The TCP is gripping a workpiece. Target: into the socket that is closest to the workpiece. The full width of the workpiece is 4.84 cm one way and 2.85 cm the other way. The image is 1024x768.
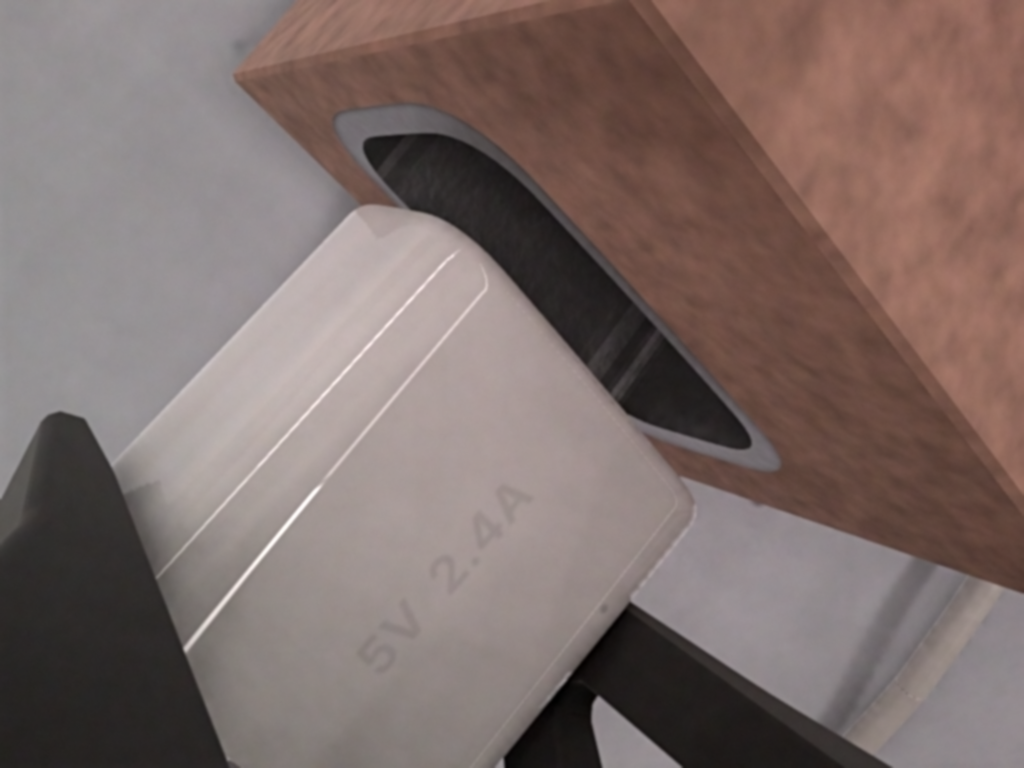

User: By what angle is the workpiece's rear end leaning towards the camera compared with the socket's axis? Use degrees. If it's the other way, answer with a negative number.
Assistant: -1

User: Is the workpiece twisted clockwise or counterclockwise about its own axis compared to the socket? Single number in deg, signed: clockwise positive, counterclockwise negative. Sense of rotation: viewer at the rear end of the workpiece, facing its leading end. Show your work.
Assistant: Across its leading end, its midline runs from (397, 199) to (653, 490)
Matched to the socket, that would run from (396, 199) to (654, 491)
So it's rolled about 1° clockwise
Answer: 1

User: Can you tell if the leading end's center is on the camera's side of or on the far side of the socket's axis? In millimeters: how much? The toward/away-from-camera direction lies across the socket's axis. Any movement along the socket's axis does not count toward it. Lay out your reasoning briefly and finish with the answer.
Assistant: Leading end at (537, 358), socket at (558, 300)
Gap along the axis ≈ 6.3 mm
Pushed straight in, it lands at (570, 313)
Its miss has a component of 3.8 px away from the camera
Scale that way ≈ 2.64 px/mm
Offset = 3.8 / 2.64 = 1.4 mm
Answer: Far side, 1.4 mm

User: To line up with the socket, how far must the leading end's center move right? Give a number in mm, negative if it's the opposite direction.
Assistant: -1.9

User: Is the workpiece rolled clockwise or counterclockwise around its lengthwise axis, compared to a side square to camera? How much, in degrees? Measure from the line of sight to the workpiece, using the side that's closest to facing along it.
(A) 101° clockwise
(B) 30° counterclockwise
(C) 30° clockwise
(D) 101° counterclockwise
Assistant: C

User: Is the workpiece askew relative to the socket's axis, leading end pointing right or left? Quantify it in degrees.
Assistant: Right, 4°
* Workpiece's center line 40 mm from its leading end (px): (286, 643)
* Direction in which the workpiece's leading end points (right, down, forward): [0.65, -0.74, 0.20]
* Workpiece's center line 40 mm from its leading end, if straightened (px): (309, 663)
